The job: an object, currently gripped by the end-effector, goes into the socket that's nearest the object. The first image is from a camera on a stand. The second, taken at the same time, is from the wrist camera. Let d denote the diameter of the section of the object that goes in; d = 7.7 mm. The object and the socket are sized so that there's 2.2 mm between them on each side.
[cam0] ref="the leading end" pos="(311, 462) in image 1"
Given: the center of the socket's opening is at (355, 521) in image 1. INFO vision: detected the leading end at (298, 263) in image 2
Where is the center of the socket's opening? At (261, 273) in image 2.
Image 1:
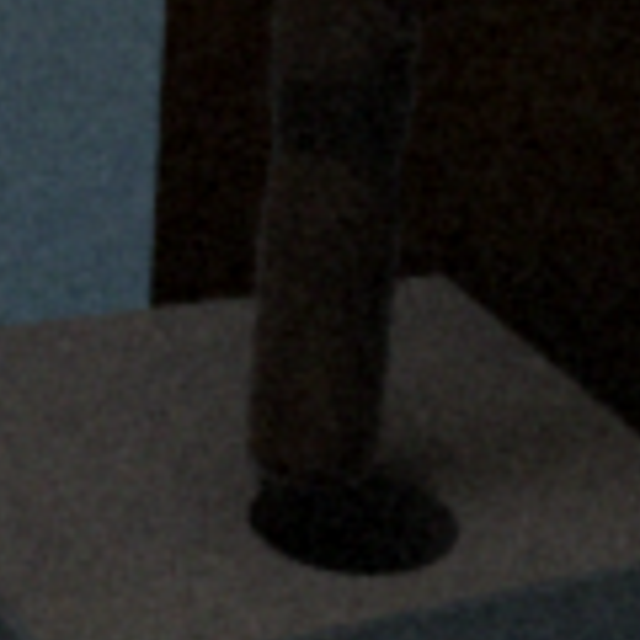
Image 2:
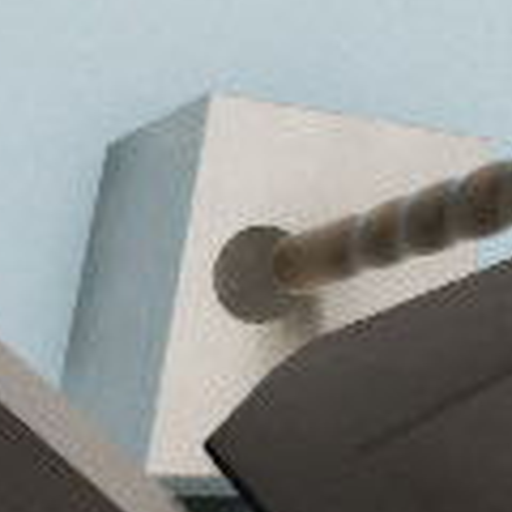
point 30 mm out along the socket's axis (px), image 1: (396, 32)
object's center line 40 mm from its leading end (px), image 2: (459, 210)
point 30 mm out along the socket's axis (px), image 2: (377, 234)
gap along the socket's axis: 2 mm
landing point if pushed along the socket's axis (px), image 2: (290, 266)
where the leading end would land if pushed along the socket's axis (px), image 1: (308, 497)

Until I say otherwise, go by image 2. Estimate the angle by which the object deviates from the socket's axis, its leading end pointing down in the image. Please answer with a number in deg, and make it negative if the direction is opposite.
0

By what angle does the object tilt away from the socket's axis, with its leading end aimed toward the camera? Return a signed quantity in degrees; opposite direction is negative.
-1

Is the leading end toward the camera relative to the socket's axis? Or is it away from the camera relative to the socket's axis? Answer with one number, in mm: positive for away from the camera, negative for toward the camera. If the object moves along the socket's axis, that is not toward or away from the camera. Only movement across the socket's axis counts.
4

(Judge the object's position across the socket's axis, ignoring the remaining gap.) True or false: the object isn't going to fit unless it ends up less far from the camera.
True
